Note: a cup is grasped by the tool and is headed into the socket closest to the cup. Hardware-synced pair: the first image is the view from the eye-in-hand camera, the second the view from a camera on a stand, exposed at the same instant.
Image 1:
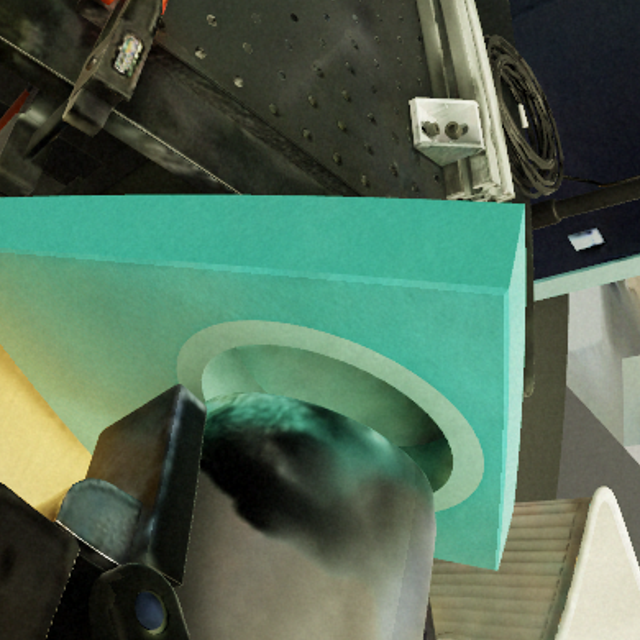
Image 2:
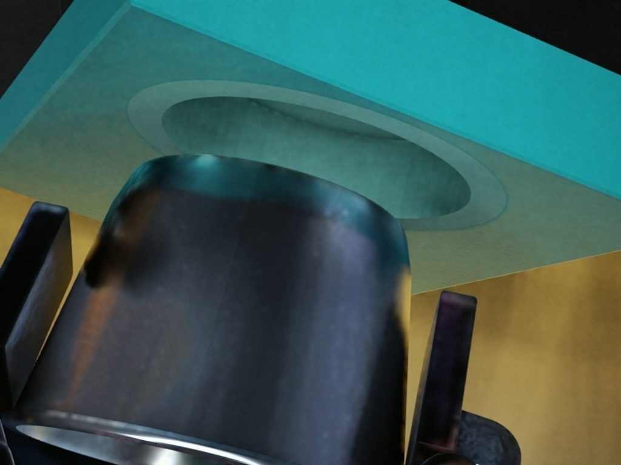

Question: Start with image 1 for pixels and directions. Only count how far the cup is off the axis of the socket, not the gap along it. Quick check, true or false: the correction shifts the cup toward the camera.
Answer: False
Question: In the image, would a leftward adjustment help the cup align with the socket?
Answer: Yes
